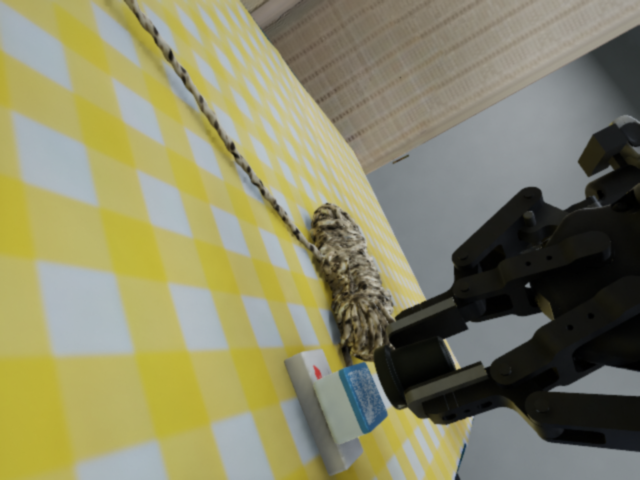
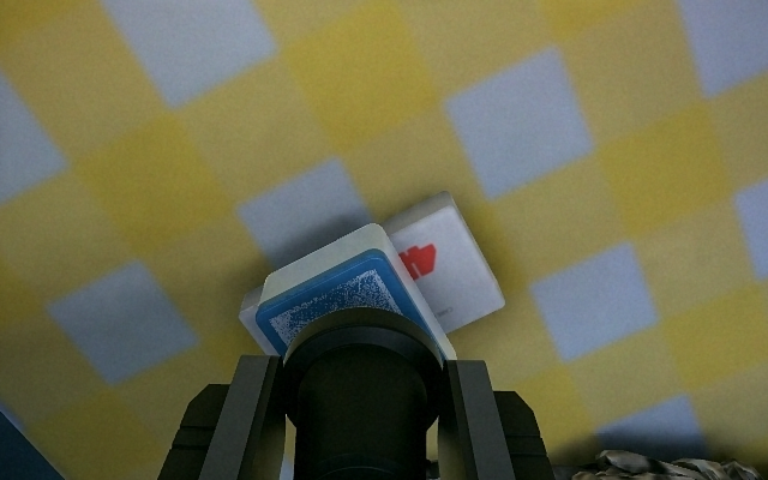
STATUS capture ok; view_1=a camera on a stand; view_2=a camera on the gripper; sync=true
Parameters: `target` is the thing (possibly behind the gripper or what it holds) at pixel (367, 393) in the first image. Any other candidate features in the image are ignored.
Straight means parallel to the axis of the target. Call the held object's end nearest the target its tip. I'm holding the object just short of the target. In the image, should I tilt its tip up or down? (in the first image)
Down

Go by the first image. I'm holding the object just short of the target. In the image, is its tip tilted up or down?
Up

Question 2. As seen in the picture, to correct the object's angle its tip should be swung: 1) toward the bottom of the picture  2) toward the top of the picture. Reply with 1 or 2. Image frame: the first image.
1

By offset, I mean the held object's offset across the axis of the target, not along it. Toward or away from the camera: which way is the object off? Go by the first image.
Toward the camera

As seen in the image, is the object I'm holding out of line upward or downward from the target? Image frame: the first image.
upward
